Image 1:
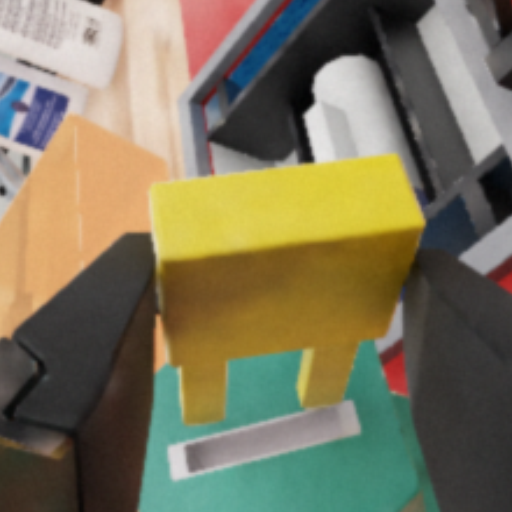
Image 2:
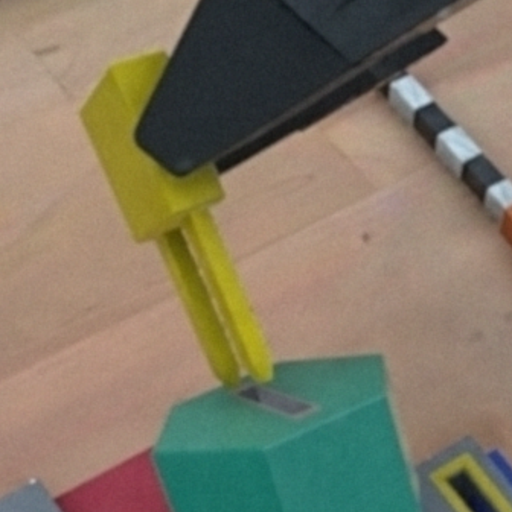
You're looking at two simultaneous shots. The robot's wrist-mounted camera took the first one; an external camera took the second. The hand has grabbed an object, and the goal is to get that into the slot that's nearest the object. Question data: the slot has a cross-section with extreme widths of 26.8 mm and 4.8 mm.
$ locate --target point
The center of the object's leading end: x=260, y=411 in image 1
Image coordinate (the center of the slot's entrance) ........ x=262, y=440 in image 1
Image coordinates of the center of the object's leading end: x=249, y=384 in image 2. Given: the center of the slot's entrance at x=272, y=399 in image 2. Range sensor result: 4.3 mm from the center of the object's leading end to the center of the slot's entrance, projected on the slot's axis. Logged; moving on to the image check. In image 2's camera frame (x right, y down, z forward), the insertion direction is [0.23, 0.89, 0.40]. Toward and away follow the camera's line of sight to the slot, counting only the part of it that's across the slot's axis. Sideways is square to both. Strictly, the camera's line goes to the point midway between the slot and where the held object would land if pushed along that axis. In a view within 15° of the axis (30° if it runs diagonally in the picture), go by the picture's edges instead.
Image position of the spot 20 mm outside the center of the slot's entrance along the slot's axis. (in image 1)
x=236, y=399

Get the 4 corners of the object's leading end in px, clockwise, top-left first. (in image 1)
x=186, y=414, x=330, y=393, x=334, y=408, x=188, y=429

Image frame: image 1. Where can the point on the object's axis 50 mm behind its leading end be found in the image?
x=279, y=253

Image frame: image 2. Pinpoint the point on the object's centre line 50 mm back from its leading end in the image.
x=142, y=136

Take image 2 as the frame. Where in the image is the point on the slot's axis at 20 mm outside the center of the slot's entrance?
x=241, y=303

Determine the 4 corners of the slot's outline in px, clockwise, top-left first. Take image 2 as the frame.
x=234, y=393, x=254, y=385, x=314, y=406, x=292, y=416

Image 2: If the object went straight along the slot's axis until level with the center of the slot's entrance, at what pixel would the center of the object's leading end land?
x=255, y=404

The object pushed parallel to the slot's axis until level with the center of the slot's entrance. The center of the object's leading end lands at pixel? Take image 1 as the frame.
x=265, y=420

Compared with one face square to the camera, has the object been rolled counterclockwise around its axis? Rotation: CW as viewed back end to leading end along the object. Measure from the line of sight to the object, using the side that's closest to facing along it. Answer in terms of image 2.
yes

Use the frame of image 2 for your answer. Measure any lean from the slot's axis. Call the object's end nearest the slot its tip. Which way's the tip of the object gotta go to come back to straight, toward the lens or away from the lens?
Away

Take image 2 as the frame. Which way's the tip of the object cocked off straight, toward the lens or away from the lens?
Toward

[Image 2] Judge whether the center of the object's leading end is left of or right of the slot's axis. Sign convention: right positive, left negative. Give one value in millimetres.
-3.3

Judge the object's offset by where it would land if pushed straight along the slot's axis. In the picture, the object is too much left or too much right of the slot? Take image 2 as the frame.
Too much left

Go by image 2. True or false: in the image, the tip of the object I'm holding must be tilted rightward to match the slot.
False

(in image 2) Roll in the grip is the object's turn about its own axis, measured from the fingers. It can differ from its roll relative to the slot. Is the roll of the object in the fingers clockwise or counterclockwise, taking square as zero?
counterclockwise

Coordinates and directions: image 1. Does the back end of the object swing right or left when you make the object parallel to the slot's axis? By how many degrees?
left, 13°

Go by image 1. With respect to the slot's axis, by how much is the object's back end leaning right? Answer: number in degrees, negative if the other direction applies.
13
